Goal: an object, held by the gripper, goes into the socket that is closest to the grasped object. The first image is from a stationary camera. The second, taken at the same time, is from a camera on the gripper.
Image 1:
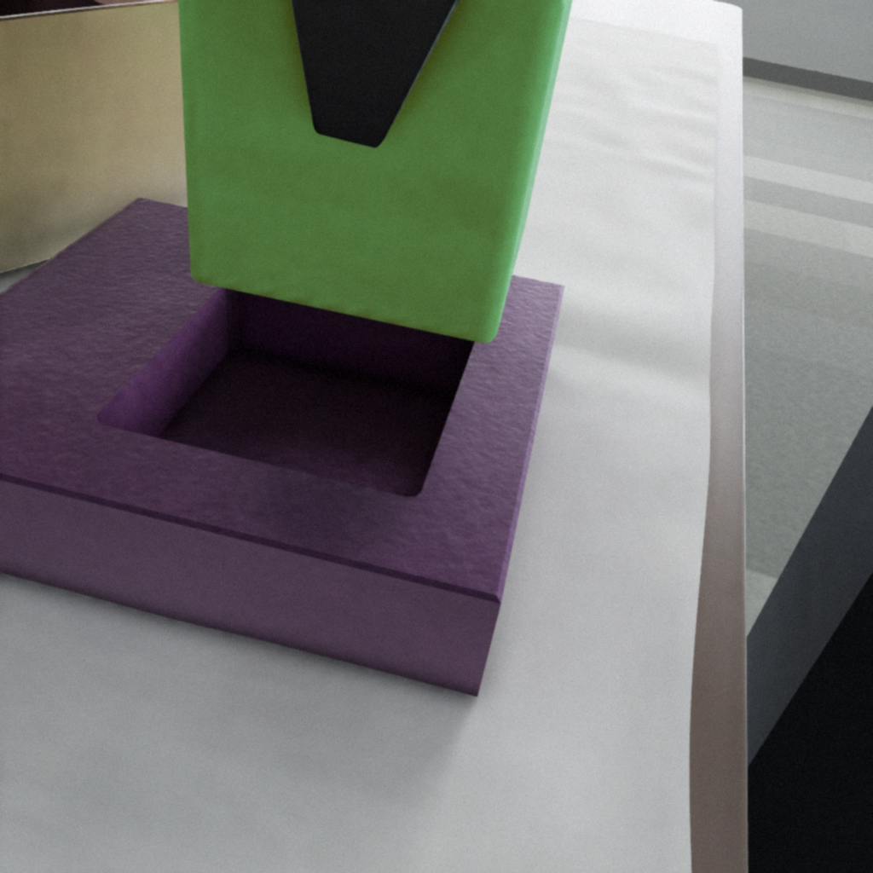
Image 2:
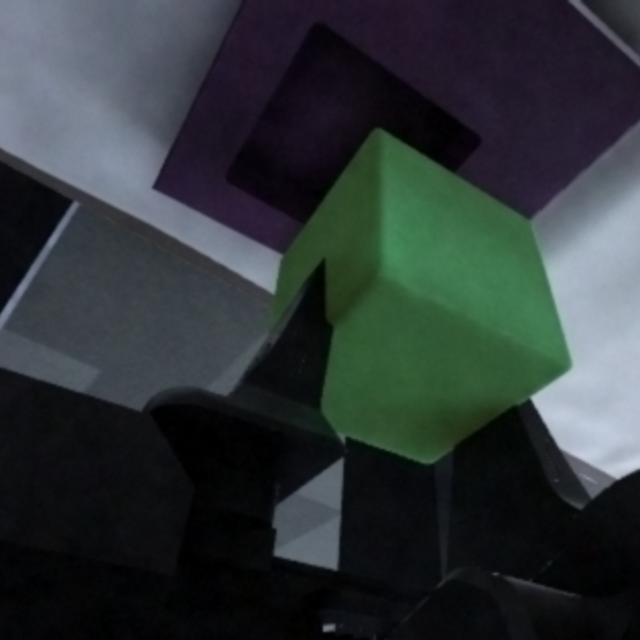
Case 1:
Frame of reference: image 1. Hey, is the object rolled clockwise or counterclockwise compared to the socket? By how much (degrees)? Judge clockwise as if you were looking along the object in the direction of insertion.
counterclockwise, 2 deg
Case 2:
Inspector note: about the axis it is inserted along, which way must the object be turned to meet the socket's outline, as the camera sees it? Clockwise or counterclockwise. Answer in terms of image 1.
clockwise
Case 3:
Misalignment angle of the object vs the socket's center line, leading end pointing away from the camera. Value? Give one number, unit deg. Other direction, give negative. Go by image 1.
-1
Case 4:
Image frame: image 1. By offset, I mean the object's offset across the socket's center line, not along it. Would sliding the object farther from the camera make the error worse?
Yes
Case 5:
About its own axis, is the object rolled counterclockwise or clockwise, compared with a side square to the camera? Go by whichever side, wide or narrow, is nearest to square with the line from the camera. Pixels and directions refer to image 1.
clockwise
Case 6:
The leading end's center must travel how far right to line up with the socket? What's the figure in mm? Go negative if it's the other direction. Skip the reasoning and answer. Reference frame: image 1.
-12.7
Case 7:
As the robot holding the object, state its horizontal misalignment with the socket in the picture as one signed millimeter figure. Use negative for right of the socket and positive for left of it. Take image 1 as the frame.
-12.7 mm
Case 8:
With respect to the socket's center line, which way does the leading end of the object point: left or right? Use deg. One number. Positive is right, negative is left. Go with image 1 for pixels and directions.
-1
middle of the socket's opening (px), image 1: x=308, y=371
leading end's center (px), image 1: x=376, y=254
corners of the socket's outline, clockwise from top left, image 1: x=229, y=278, x=478, y=332, x=418, y=499, x=90, y=421
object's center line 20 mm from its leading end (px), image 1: x=385, y=163
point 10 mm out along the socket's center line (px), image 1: x=309, y=329
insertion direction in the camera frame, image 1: [-0.12, 0.79, 0.60]
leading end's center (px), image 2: x=401, y=240
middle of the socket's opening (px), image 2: x=349, y=160
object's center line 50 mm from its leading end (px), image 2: x=406, y=359
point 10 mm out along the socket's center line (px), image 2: x=347, y=177
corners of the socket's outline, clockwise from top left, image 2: x=316, y=18, x=484, y=139, x=373, y=261, x=222, y=179
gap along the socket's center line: 16.4 mm
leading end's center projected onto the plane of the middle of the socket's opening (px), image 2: x=400, y=211
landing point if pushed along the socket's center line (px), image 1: x=370, y=320
